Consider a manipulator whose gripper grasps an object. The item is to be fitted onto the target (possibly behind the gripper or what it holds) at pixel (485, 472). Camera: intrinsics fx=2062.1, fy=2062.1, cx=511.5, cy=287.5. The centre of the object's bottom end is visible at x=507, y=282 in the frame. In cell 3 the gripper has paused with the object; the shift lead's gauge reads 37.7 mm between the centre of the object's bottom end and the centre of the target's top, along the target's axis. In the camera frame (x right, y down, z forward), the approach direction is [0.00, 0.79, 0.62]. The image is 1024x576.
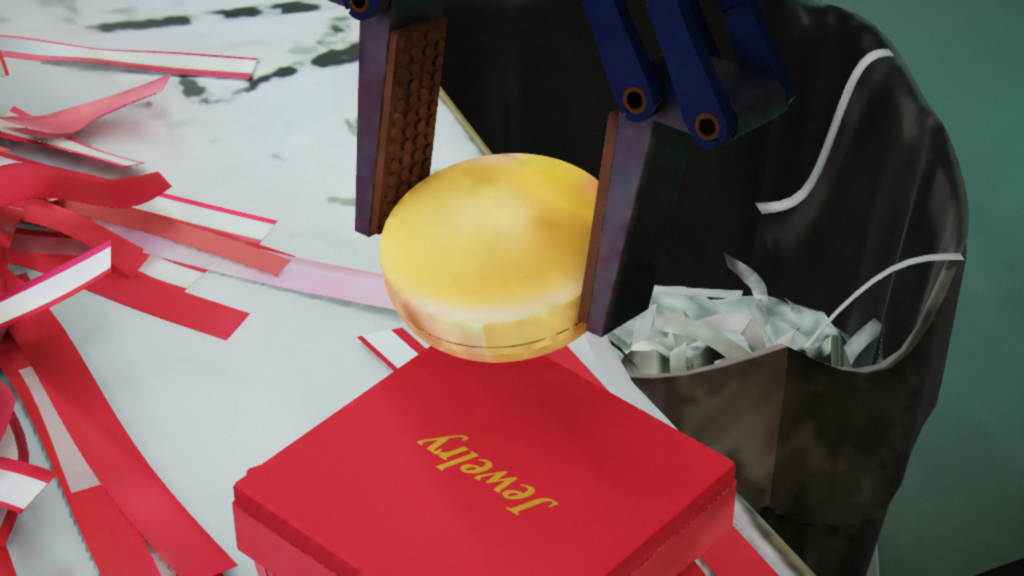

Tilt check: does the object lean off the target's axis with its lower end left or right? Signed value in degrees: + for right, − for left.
+6

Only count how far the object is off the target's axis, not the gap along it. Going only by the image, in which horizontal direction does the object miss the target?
Rightward

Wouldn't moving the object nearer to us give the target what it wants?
Yes

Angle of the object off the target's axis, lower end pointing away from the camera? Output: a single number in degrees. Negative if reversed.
+7

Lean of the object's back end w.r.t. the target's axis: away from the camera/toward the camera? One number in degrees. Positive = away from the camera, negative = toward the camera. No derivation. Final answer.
-7
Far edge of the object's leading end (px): x=505, y=205
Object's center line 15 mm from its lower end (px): x=500, y=239
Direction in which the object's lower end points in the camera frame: [0.11, 0.70, 0.71]
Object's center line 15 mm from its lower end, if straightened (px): x=507, y=233
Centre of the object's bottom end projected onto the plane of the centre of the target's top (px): x=507, y=396
